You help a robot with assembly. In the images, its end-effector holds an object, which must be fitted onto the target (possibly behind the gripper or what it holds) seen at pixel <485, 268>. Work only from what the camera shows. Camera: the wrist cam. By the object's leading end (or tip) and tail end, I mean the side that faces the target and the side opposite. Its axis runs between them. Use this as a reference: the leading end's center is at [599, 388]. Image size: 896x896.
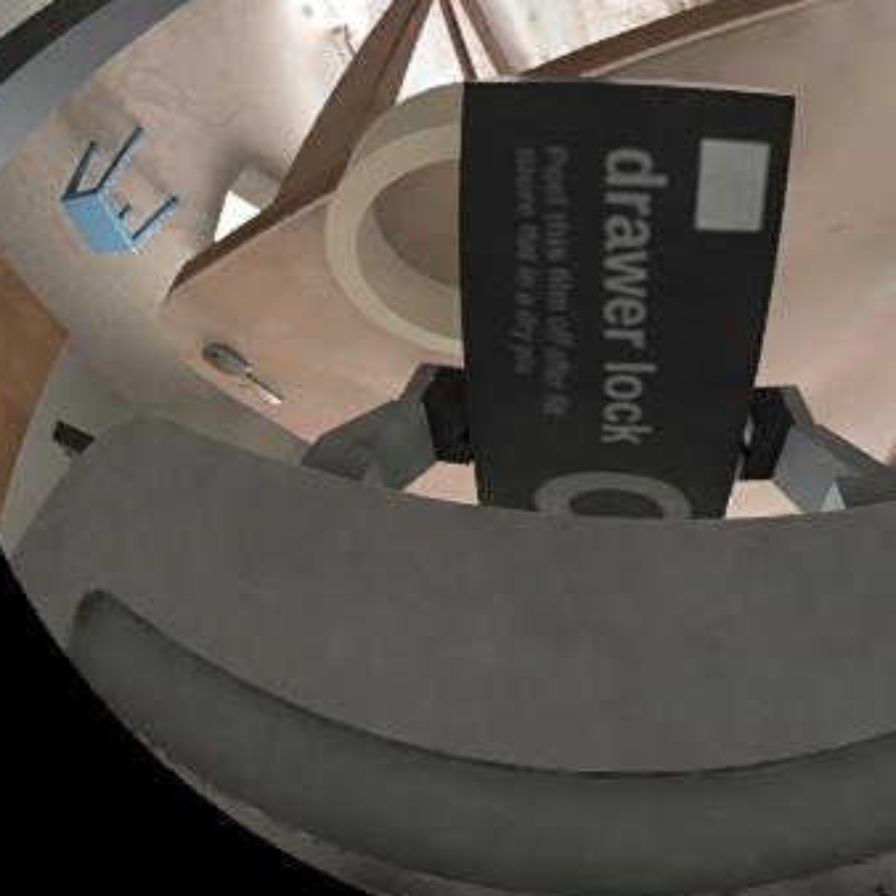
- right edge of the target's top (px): [648, 261]
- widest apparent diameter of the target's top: 323 px
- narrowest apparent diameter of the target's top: 232 px
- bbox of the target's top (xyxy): [325, 123, 648, 357]
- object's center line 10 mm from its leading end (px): [598, 414]
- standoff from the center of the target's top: 34.9 mm
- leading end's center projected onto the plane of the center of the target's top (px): [584, 283]
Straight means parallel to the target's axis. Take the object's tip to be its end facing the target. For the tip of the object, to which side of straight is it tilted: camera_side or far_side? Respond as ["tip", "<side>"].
["tip", "far_side"]
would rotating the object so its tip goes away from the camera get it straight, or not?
no
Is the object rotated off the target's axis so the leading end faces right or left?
right
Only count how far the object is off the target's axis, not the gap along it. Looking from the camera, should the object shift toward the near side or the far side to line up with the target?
Near side
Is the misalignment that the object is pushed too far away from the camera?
Yes
